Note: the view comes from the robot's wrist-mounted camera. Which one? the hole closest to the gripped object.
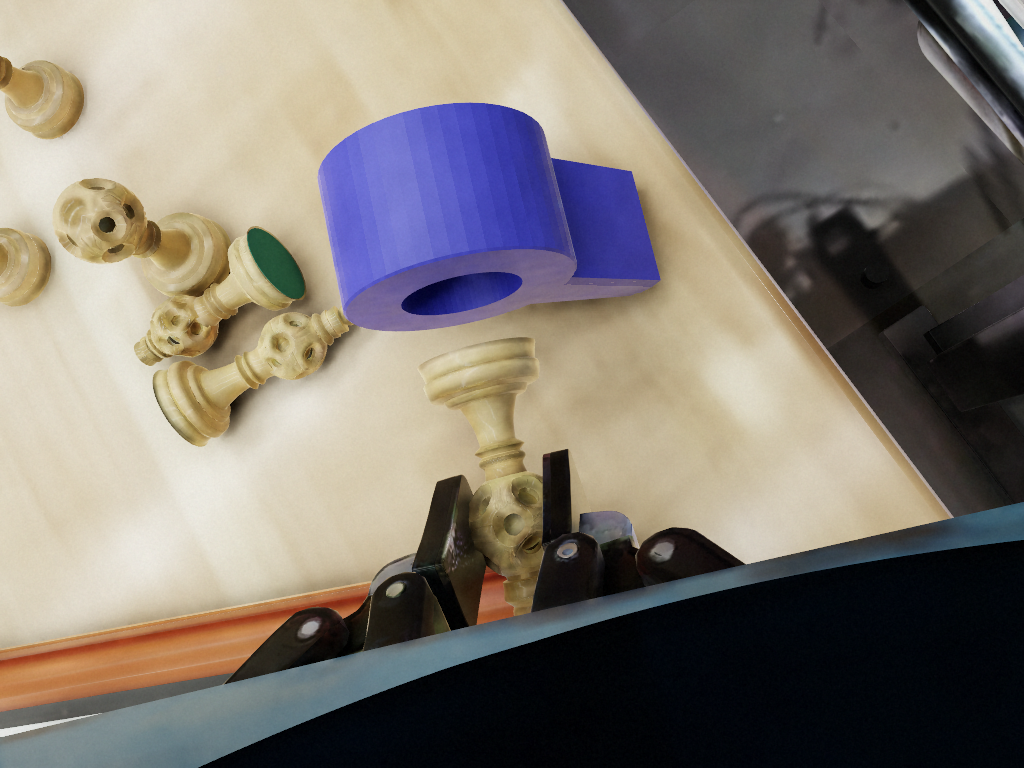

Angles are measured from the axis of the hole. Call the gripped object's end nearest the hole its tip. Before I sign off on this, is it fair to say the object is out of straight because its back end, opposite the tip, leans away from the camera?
Yes

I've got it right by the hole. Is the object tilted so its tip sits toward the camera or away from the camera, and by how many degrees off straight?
Tip toward the camera, 2°

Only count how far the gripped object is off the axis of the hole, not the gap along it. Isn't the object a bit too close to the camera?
No

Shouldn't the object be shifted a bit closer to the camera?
Yes
